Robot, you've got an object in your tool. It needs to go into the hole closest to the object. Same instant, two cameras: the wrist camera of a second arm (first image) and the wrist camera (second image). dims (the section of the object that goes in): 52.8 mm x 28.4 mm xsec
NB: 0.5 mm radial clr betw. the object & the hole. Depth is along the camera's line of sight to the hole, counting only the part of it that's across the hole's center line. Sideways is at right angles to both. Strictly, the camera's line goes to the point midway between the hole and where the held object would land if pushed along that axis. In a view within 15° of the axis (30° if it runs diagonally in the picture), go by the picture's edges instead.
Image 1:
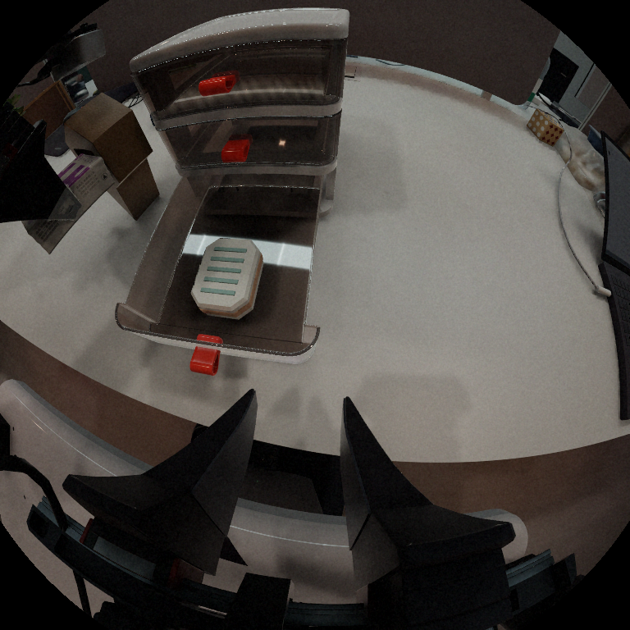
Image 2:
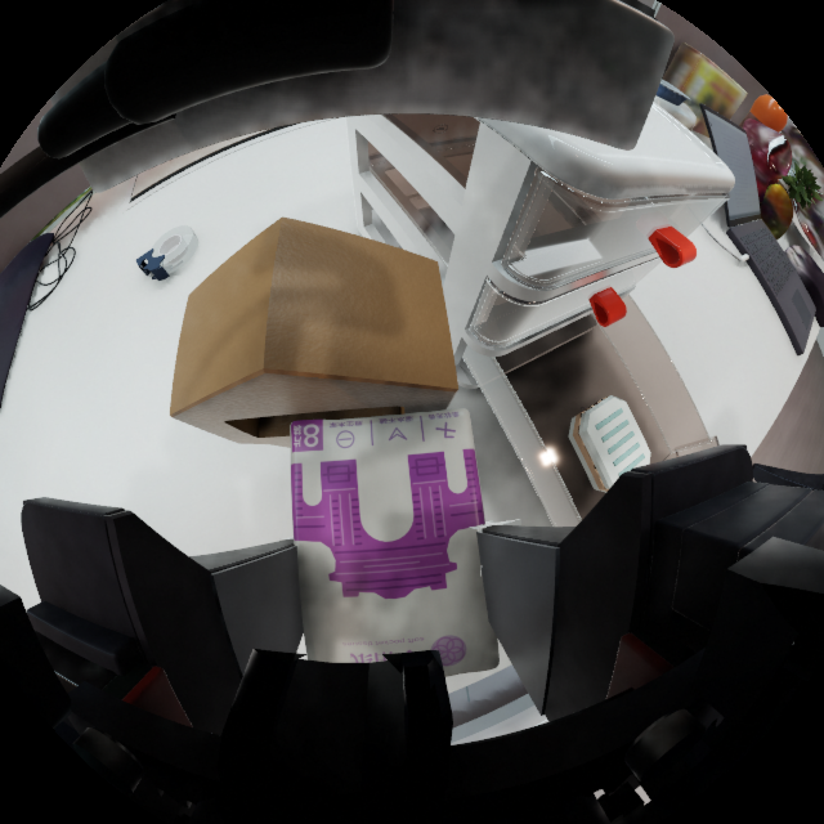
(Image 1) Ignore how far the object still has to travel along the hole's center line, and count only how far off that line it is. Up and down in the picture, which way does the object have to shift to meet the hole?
Up
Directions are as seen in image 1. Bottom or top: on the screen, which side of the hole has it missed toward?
bottom
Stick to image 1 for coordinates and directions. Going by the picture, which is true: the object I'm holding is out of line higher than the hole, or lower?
lower
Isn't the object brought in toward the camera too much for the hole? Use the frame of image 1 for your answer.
Yes
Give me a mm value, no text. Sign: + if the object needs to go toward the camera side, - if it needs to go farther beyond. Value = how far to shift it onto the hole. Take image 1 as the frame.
-17.0
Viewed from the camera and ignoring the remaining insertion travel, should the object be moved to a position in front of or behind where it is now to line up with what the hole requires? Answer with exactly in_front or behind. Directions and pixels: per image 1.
behind
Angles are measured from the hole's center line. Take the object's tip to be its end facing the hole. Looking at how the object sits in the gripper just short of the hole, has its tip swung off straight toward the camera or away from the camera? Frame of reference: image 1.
Its tip has swung 2° away from the camera.
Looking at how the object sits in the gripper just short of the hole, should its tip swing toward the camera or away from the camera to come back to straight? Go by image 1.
Its tip should swing 2° toward the camera.
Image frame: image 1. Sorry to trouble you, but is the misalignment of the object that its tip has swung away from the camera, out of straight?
Yes
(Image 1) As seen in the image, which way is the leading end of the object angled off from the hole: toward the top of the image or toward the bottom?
bottom
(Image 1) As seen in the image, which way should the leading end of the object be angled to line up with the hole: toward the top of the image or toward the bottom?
top
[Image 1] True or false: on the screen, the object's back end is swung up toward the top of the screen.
True
